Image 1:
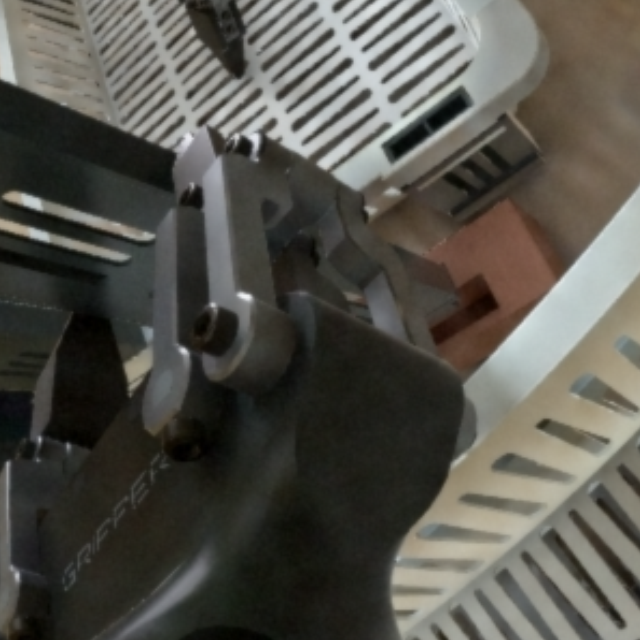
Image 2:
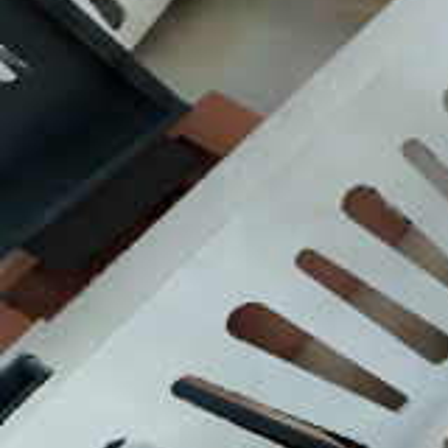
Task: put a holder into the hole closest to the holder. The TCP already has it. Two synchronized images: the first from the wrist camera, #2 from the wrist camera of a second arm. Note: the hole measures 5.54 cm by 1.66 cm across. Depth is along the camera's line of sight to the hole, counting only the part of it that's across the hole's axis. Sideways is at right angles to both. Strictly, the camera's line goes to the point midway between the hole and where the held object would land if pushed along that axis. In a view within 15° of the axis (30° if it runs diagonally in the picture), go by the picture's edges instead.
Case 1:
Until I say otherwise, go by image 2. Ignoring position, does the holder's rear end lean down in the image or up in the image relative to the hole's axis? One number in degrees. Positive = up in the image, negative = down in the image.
2

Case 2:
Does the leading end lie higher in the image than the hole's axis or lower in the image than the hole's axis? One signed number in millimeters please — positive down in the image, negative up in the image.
-4.5

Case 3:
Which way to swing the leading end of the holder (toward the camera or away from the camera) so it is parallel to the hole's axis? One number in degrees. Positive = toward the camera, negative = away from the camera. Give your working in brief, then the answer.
Leading end at (126, 209)
20 mm back along its center line: (65, 167)
If it were straight, that would be at (57, 167)
The difference has a component of 5.0 px toward the camera
At about 3.22 px/mm, that's 5.0 / 3.22 = 1.6 mm
Its rear end leans asin(1.6 / 20) = 5° that way, so its leading end points away from the camera
Final answer: 5

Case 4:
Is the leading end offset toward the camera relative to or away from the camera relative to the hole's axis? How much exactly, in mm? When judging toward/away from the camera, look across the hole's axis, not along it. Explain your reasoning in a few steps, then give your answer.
Image 2: leading end at (126, 209), hole at (114, 224)
Image 1: leading end at (418, 320), hole at (435, 324)
Let g be the gap along the axis, d the offset away from image 2's camera, and s the offset downward in image 2
s ≈ -4.5 mm
In image 2 it looks 0.6 mm out along the axis: 0.77 g + 0.63 d + 0.01 s = 0.6
In image 1 it looks 7.2 mm out along the axis: 0.4 g - 0.6 d - 0.69 s = 7.2
Solving: g = 4.2 mm, d = -4.1 mm
Final answer: Toward, 4.1 mm

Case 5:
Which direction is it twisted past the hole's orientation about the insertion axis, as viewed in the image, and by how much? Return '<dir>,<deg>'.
clockwise,2

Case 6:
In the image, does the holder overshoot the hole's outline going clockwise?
Yes.
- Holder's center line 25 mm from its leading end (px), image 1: (387, 312)
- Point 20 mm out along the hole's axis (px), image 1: (415, 320)
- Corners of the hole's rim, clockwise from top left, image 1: (375, 339), (481, 272), (499, 306), (390, 373)
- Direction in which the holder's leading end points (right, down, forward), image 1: [0.63, 0.25, 0.73]
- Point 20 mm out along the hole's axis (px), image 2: (45, 184)
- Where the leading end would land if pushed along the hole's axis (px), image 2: (139, 217)
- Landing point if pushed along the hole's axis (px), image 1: (422, 321)
